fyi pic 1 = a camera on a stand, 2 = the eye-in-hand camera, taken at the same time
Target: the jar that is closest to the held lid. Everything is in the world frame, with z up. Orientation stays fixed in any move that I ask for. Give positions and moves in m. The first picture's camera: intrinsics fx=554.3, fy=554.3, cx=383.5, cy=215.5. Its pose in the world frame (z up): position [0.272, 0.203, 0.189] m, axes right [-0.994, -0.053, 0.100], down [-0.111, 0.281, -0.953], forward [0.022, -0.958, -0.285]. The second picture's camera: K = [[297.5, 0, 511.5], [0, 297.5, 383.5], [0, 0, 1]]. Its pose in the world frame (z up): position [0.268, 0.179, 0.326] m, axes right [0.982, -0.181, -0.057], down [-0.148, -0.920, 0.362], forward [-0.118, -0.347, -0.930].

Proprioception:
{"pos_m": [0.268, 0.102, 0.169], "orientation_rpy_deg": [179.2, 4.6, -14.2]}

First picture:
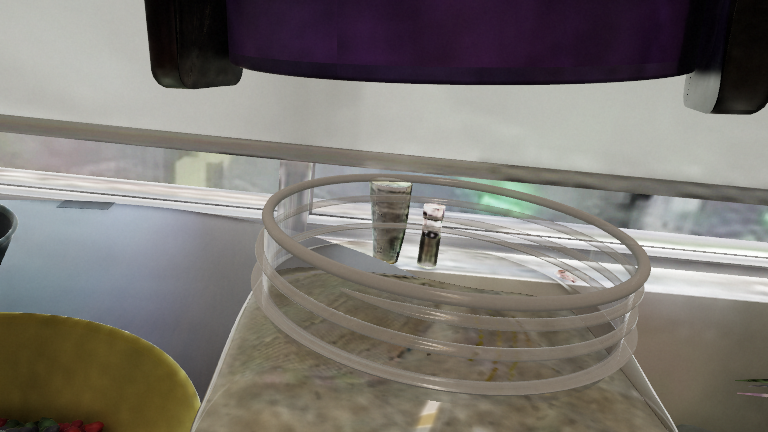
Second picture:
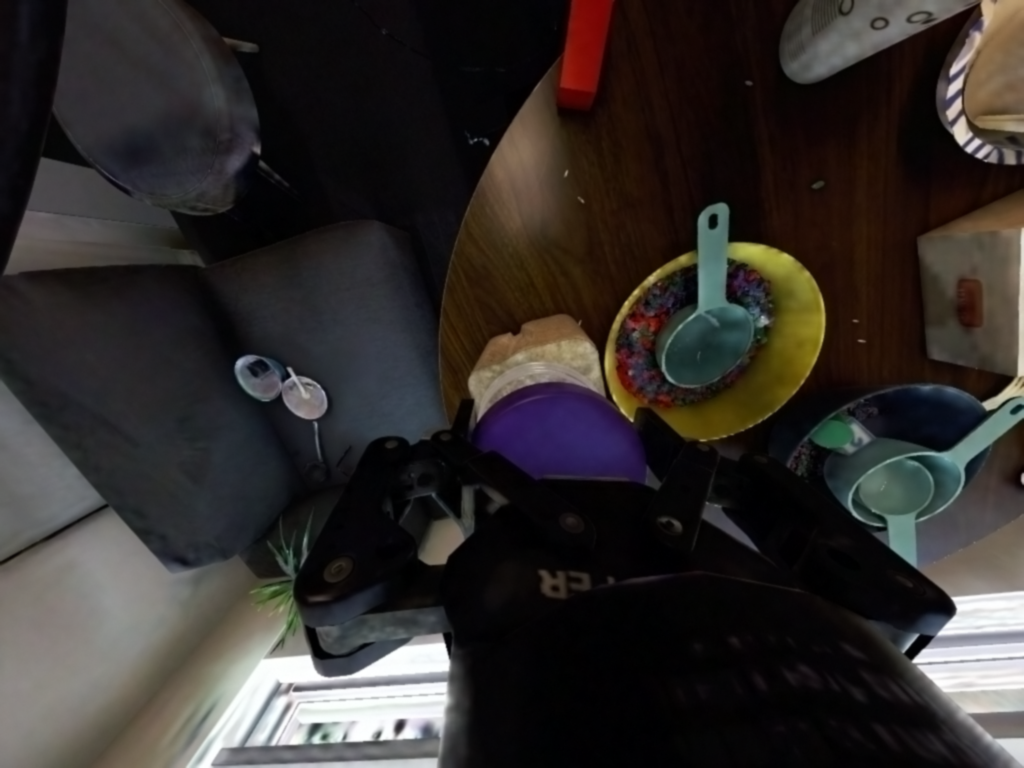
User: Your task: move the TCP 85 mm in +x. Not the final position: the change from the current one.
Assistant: [0.085, 0.000, 0.000]
